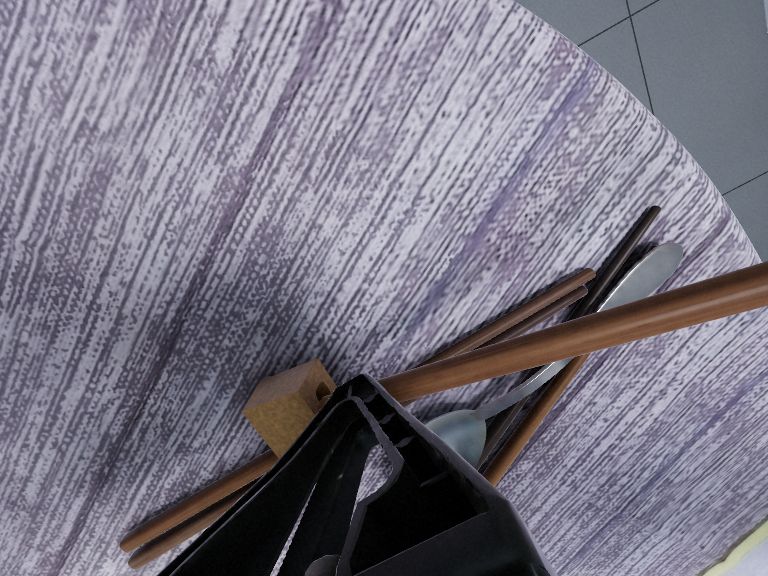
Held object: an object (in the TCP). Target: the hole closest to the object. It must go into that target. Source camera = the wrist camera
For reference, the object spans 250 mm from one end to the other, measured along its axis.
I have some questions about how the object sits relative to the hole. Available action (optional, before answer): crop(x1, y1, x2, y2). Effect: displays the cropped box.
crop(250, 360, 380, 490)
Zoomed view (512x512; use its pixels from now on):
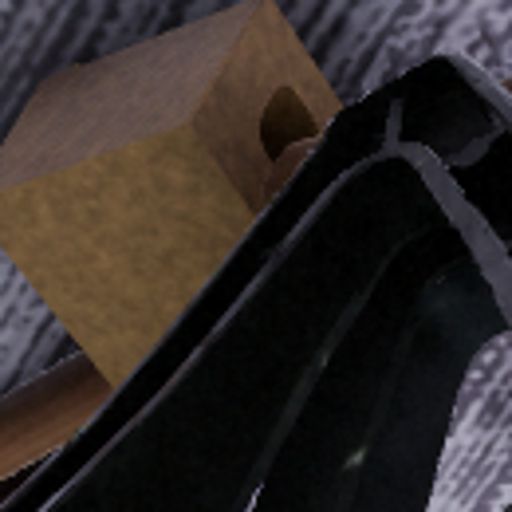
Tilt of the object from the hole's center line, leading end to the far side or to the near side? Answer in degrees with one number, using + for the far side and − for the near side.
7
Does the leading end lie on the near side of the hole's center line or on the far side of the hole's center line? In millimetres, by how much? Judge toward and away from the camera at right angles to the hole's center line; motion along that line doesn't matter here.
7 mm to the near side
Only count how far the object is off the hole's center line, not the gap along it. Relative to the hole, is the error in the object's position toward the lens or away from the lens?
Toward the lens
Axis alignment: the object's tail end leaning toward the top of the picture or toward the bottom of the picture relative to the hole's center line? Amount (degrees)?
1° down
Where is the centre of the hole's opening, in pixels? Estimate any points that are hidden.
(291, 135)
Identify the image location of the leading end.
(291, 193)
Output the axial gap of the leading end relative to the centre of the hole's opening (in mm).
3
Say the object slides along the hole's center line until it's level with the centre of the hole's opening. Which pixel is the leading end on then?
(260, 203)
